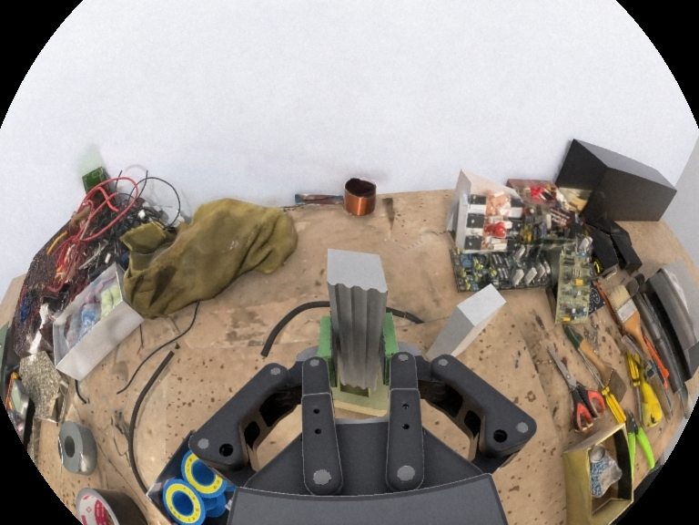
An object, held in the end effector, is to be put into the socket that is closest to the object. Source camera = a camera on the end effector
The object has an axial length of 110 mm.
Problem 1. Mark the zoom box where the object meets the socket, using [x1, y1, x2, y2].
[280, 180, 490, 390]
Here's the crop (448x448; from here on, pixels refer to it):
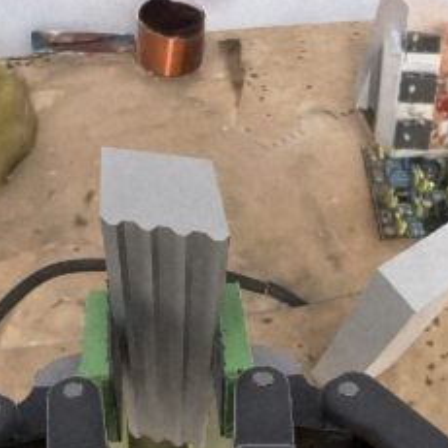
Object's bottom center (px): (163, 410)
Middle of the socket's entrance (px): (155, 422)
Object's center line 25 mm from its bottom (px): (163, 378)
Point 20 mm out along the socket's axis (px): (153, 409)
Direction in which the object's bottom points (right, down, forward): [0.03, 0.78, 0.62]
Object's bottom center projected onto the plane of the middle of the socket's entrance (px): (164, 421)
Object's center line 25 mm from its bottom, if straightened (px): (163, 391)
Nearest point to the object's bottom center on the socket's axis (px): (154, 411)
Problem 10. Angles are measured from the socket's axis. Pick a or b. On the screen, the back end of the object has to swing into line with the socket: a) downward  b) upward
a
